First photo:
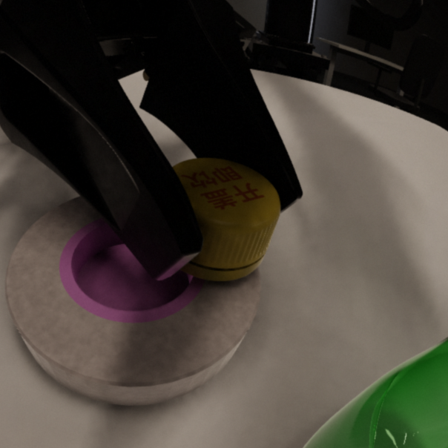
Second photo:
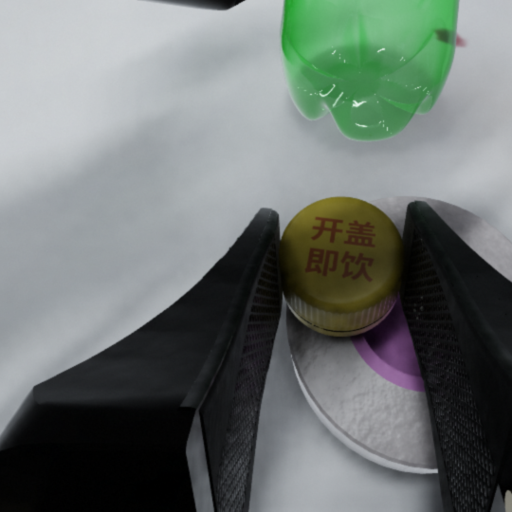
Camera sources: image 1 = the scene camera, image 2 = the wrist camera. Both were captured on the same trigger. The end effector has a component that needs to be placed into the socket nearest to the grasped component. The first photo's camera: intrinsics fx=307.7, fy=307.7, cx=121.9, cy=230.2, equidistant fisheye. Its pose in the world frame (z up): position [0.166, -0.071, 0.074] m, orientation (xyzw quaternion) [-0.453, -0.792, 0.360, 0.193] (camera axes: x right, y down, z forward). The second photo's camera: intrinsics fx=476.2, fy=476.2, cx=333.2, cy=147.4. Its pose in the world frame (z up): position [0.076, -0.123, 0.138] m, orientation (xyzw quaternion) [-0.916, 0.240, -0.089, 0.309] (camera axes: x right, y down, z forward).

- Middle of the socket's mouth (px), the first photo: [133, 259]
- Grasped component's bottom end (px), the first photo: [211, 237]
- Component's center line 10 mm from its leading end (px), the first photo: [218, 208]
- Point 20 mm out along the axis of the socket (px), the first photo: [133, 196]
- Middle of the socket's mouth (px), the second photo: [419, 308]
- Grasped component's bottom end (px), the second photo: [340, 276]
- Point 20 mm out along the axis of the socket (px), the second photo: [433, 278]
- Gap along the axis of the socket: 4 mm
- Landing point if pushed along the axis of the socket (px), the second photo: [340, 282]
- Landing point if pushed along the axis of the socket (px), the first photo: [208, 246]

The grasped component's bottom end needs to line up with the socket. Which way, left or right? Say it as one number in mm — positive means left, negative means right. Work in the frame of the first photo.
20

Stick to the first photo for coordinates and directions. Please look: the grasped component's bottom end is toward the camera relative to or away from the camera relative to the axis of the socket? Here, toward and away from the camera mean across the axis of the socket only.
Away

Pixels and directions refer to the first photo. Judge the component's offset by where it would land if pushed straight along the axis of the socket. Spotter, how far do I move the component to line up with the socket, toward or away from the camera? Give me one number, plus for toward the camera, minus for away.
+8 mm

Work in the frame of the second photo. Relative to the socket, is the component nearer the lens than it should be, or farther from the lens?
Farther
